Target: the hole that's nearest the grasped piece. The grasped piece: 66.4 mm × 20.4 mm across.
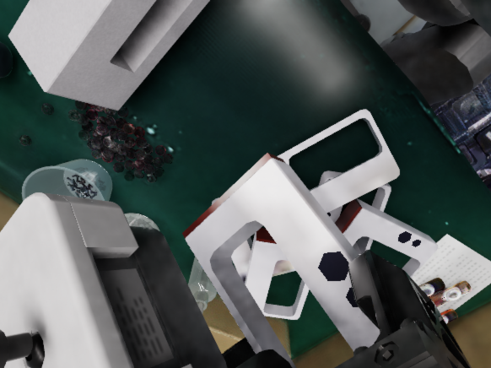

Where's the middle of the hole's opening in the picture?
[154, 27]
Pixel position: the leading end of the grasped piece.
[231, 196]
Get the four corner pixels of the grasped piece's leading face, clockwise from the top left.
[182, 233], [267, 152], [282, 159], [203, 232]
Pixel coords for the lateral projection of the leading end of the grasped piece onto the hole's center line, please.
[266, 174]
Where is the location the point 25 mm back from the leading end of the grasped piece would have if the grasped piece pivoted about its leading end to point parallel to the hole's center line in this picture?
[259, 234]
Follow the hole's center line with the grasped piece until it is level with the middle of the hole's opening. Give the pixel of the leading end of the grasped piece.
[118, 41]
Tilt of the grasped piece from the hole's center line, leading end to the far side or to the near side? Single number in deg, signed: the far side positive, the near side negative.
9
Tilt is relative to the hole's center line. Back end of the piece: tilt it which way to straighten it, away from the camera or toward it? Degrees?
Away from the camera, 9°
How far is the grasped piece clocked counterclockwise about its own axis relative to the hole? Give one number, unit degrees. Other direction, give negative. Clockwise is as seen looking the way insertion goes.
0
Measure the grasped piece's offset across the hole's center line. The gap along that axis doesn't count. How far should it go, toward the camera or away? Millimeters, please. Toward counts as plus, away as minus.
-8 mm
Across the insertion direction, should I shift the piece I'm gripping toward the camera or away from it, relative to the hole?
I should shift it away from the camera.
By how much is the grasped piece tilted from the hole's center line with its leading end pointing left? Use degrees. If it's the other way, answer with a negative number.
-1
